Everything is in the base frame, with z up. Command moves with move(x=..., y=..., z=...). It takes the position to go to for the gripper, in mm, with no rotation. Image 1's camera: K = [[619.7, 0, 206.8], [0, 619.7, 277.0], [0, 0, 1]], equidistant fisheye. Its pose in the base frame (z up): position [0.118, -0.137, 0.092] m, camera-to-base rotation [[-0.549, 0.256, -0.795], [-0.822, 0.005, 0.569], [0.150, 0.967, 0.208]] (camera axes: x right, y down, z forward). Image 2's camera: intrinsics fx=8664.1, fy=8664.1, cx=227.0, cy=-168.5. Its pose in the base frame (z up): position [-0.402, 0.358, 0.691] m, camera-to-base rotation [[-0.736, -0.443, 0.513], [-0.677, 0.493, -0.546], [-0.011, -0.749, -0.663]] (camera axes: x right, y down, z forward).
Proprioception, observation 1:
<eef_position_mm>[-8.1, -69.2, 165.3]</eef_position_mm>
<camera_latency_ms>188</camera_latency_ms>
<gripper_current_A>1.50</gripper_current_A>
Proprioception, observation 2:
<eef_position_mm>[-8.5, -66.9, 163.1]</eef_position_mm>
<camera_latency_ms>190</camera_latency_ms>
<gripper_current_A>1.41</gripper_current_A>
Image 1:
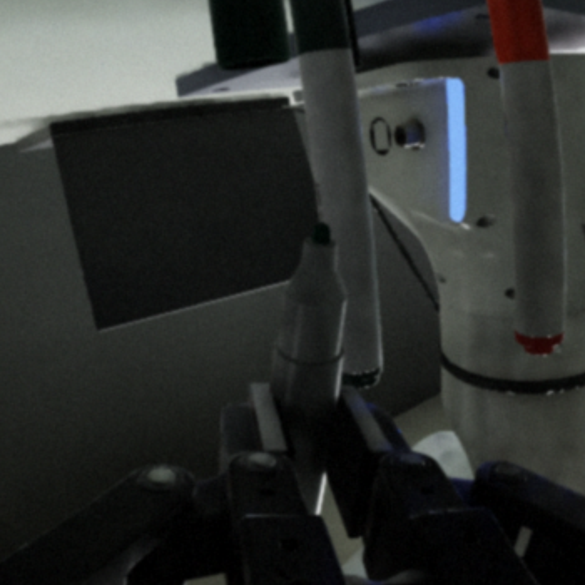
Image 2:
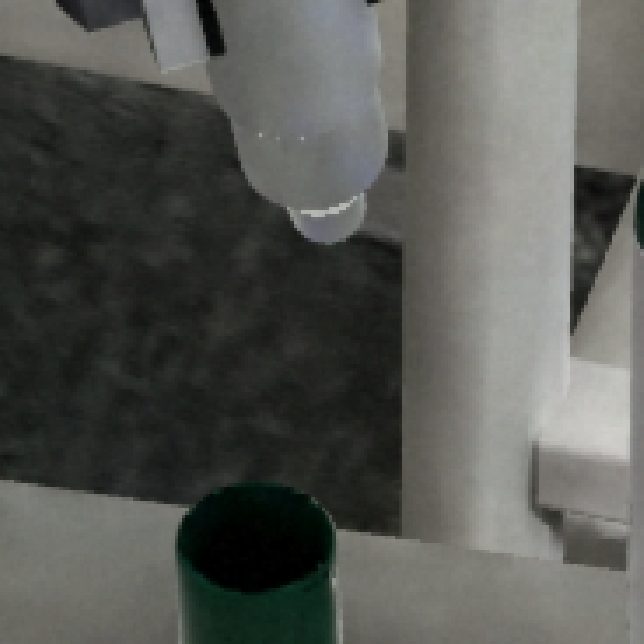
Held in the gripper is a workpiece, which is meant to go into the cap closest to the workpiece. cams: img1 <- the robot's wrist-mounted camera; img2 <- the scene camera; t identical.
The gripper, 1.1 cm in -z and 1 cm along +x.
move(x=1.5, y=-66.9, z=152.1)
